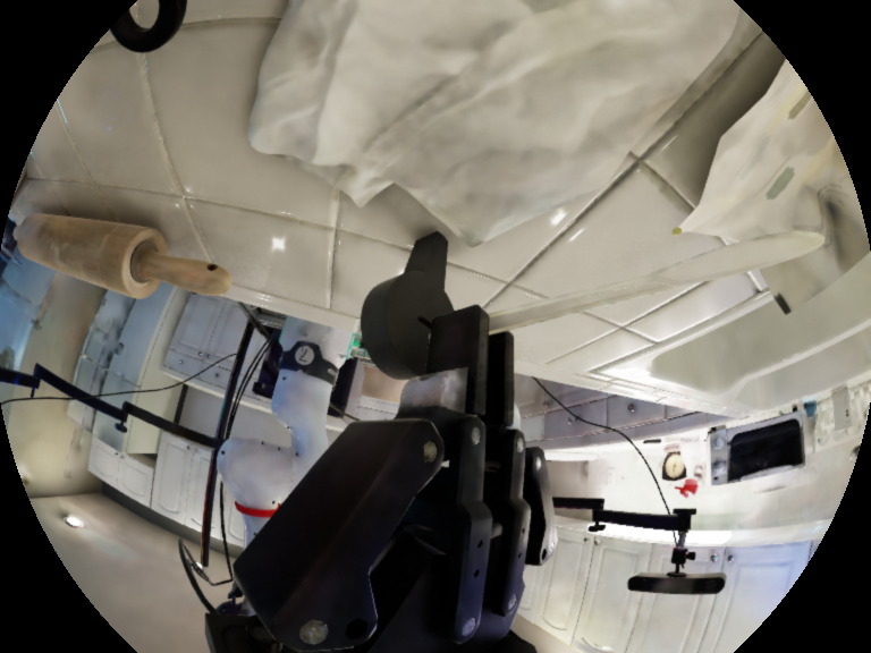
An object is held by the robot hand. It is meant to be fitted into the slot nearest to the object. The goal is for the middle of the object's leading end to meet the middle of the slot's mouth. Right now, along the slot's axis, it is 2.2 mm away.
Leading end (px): [430, 338]
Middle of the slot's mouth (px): [426, 323]
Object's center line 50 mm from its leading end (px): [541, 312]
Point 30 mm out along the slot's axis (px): [486, 308]
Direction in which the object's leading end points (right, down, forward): [-0.76, 0.20, 0.62]
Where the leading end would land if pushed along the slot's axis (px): [426, 339]
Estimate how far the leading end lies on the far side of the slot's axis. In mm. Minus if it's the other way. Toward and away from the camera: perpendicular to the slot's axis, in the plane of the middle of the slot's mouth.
-2.6
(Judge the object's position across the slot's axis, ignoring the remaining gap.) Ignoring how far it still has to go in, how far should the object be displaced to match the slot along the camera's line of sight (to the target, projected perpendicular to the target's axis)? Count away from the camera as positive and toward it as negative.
+2.6 mm
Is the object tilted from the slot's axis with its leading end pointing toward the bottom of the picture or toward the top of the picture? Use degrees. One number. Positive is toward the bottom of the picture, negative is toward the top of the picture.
1
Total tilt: 1 deg
